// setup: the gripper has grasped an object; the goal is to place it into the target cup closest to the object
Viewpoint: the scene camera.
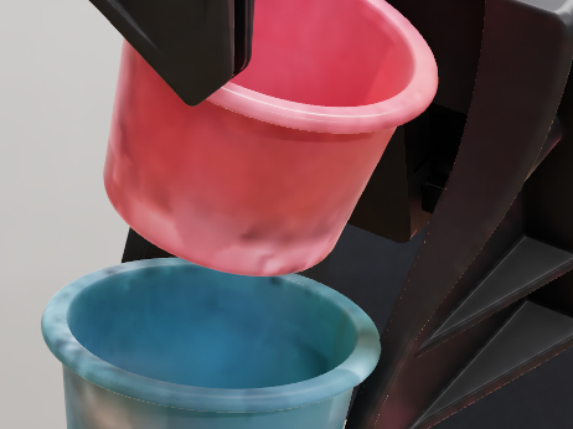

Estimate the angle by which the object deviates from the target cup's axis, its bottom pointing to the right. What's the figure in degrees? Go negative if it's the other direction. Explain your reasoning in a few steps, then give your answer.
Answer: Bottom at (220, 206)
30 mm back along its center line: (257, 91)
If it were straight, that would be at (231, 76)
The difference has a component of 26.8 px to the right
At about 4.71 px/mm, that's 26.8 / 4.71 = 5.7 mm
Its top leans asin(5.7 / 30) = 11° that way, so its bottom points to the left
Answer: -11

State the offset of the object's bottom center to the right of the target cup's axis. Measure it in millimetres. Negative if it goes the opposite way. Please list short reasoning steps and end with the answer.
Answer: Bottom at (220, 206), target cup at (212, 323)
Gap along the axis ≈ 29.4 mm
Pushed straight in, it lands at (208, 328)
Its miss has a component of 3.2 px to the left
Scale that way ≈ 4.49 px/mm
Offset = 3.2 / 4.49 = 0.7 mm
Answer: -0.7

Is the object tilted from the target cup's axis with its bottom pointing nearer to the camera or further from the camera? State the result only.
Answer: further

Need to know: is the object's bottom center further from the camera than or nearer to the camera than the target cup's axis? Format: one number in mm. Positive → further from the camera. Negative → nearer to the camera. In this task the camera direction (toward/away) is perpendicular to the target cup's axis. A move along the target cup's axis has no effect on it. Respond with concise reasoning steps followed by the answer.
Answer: Bottom at (220, 206), target cup at (212, 323)
Gap along the axis ≈ 29.4 mm
Pushed straight in, it lands at (208, 328)
Its miss has a component of 5.2 px nearer to the camera
Scale that way ≈ 1.88 px/mm
Offset = 5.2 / 1.88 = 2.8 mm
Answer: -2.8

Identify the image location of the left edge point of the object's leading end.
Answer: (101, 175)

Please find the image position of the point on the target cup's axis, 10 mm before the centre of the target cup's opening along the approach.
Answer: (216, 282)

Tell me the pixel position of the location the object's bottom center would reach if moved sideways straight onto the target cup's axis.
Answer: (223, 201)
